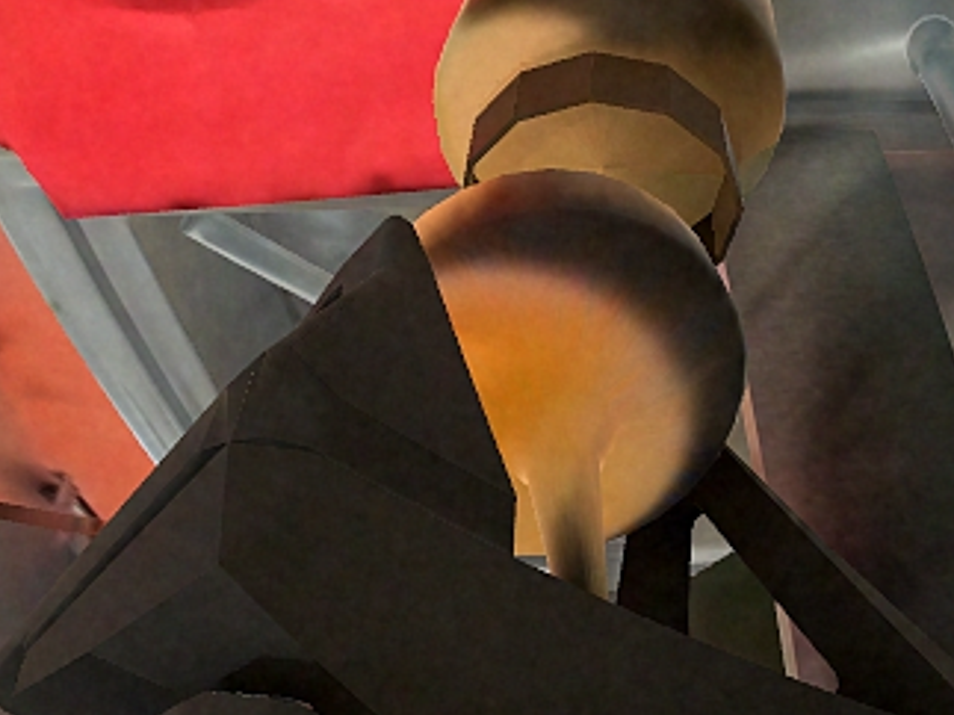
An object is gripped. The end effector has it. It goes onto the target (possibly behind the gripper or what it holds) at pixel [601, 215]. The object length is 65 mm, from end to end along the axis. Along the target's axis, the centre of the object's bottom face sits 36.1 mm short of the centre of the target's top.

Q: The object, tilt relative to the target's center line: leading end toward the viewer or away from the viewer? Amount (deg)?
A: Away, 19°
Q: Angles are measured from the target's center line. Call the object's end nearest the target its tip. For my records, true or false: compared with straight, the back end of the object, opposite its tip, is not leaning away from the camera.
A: True
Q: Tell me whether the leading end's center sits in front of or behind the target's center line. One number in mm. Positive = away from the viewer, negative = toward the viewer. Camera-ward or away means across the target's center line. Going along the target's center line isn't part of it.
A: -2.8
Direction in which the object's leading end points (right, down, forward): [-0.17, -0.36, 0.92]
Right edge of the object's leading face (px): (726, 336)
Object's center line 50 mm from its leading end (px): (607, 568)
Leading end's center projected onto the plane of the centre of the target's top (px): (555, 202)
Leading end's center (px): (544, 348)
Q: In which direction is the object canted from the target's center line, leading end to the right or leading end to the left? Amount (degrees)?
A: Left, 11°
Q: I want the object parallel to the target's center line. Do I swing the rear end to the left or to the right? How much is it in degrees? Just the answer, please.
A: Left, 11°
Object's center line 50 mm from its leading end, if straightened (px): (524, 641)
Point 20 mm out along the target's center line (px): (600, 291)
